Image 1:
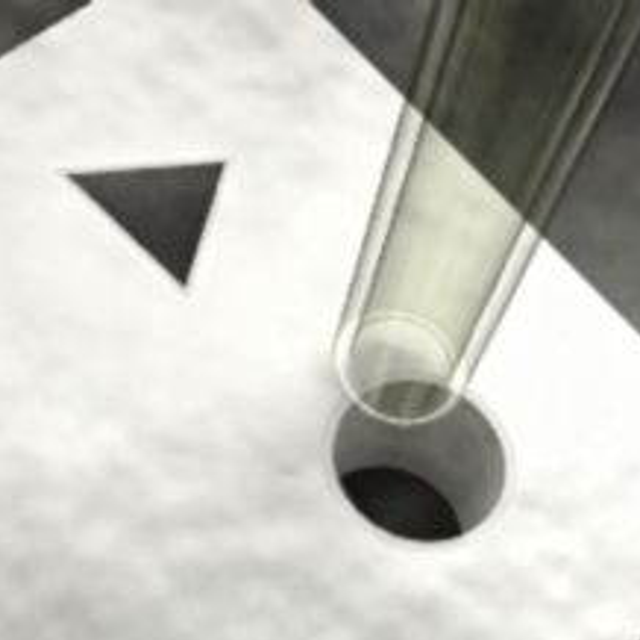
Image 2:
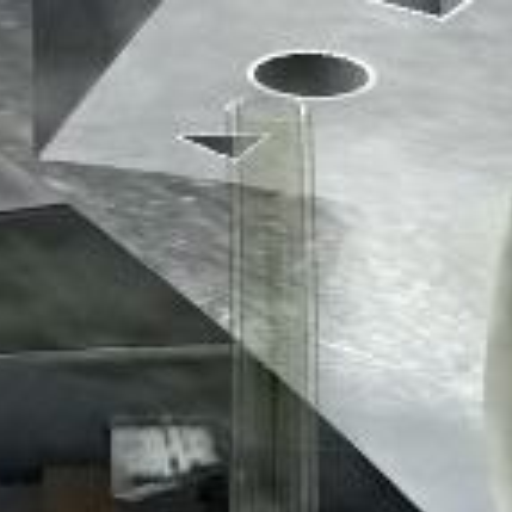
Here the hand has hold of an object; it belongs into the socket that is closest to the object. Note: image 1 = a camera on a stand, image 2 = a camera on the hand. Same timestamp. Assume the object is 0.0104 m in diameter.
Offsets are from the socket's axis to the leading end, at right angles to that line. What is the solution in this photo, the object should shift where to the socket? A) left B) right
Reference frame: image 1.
B
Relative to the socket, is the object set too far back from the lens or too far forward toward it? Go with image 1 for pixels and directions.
Too far back from the lens, 5.3 mm.
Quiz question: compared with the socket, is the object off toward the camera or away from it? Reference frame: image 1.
Away from it
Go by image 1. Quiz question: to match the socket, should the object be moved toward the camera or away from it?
Toward it
